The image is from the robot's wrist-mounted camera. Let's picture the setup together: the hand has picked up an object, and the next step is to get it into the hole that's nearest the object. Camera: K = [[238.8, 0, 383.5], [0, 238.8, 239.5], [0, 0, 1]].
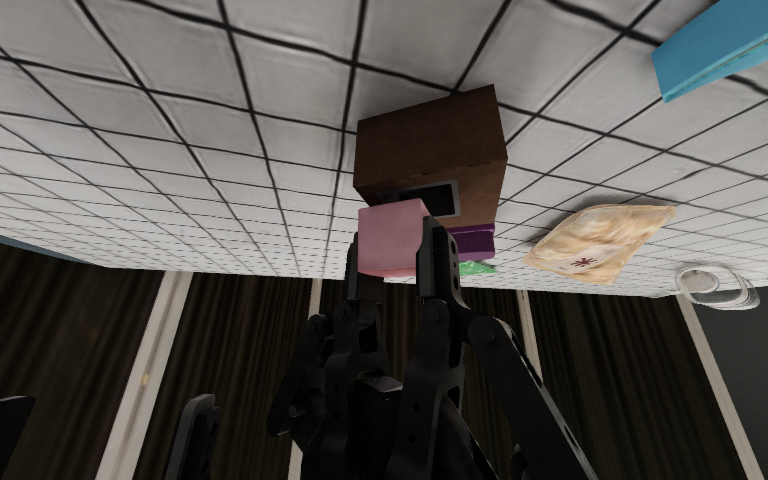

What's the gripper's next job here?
Swing the object's back end 6 degrees to the near side, pivoting on its leading end. Roll it 3 degrees clockwise, as seen from its back end. Move the object 12.7 mm right and 1.0 mm to the near side. Then push it straight in.
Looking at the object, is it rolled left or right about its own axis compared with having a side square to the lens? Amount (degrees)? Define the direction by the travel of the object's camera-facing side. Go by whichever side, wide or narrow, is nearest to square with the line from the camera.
18 degrees left
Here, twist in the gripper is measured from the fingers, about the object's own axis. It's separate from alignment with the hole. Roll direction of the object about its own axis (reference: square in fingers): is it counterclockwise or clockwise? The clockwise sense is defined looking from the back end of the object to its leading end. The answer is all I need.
clockwise
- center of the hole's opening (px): (421, 205)
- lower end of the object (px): (397, 213)
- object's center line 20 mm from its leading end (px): (399, 249)
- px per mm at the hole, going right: 1.9
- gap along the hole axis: 4.3 mm
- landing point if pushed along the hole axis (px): (397, 206)
